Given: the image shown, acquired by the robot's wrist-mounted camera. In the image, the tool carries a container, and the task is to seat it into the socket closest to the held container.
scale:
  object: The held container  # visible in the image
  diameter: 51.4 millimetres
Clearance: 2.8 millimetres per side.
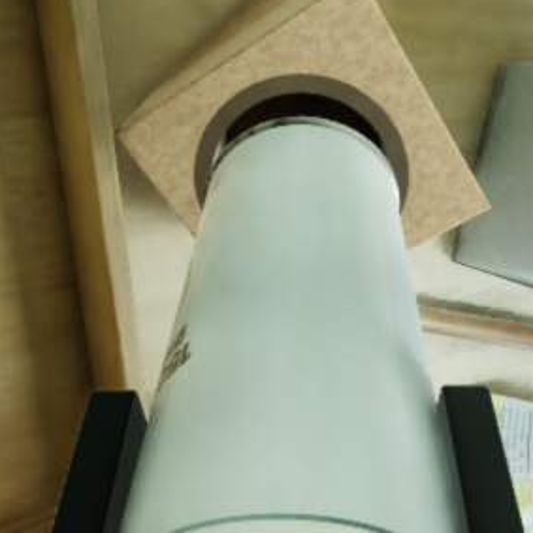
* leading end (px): [301, 205]
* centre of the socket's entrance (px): [300, 181]
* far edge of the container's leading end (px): [297, 281]
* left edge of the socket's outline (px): [211, 176]
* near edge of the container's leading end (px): [306, 115]
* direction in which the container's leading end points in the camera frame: [0.02, -0.56, 0.83]
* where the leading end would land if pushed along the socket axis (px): [303, 160]
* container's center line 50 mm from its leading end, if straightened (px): [296, 305]
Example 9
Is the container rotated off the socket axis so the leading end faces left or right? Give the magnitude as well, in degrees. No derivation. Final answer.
left, 1 deg
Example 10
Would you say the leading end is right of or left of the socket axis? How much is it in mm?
right, 0.5 mm
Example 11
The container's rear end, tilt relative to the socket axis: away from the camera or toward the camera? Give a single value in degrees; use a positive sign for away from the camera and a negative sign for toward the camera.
+9
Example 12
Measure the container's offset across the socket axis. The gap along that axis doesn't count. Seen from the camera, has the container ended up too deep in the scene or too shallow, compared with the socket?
Too shallow
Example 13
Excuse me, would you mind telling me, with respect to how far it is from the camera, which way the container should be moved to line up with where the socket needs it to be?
Farther from the camera
